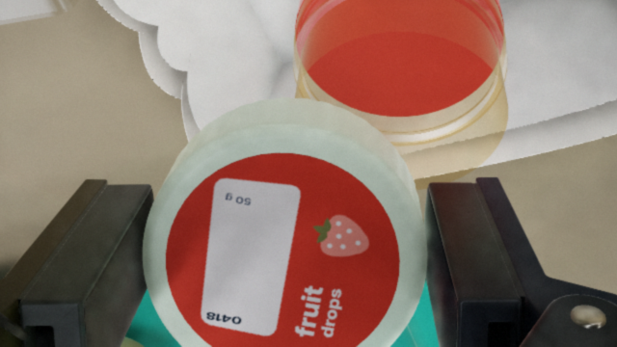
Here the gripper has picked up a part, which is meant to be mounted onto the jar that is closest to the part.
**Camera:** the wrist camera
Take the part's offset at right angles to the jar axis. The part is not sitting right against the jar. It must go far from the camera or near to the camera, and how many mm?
Near to the camera, by 15 mm.

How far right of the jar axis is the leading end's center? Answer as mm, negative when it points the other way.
-22

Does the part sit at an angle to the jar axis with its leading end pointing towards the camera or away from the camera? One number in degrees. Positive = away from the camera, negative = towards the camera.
+24

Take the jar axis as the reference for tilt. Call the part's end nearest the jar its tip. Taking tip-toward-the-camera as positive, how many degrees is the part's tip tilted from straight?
-24 degrees

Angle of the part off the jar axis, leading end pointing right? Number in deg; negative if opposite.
-1

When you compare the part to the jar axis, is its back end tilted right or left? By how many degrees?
Right, 1°
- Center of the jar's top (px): (399, 118)
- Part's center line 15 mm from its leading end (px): (285, 257)
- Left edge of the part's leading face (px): (160, 215)
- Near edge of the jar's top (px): (409, 31)
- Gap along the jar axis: 18 mm
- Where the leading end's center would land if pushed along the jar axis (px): (298, 159)
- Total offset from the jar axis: 27 mm
